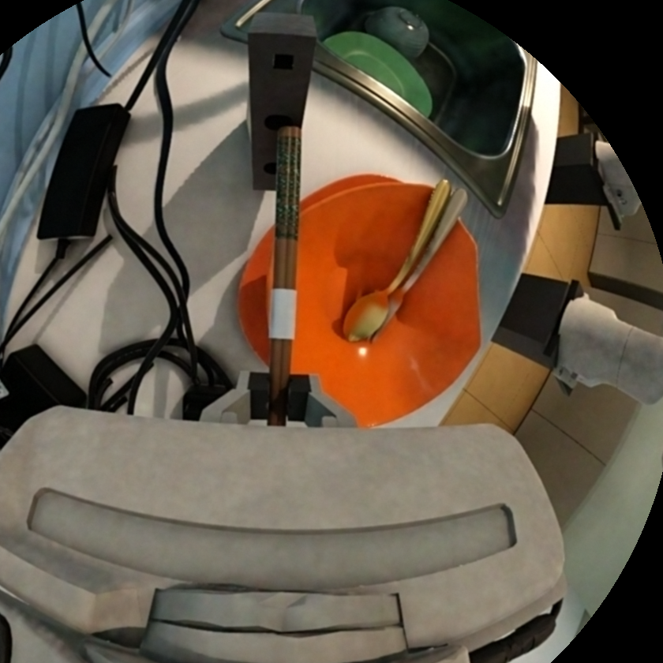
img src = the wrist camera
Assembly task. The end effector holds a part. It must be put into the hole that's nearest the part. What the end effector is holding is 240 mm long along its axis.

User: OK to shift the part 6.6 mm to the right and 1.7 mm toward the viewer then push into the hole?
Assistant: Not yet. That move goes the wrong way. Swing the part's rear end 8° toward the viewer, pivoting on its leading end. Shift the part 6.6 mm to the left and 1.7 mm toward the viewer. Then push it straight in.
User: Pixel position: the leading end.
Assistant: [290, 130]
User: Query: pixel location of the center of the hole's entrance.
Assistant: [278, 123]
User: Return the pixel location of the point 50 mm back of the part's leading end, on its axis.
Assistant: [287, 199]
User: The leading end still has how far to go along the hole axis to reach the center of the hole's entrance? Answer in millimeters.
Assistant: 5.4 mm
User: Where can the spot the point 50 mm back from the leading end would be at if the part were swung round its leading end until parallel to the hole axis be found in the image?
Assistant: [288, 192]
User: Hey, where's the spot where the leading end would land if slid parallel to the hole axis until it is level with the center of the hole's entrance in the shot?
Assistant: [290, 125]
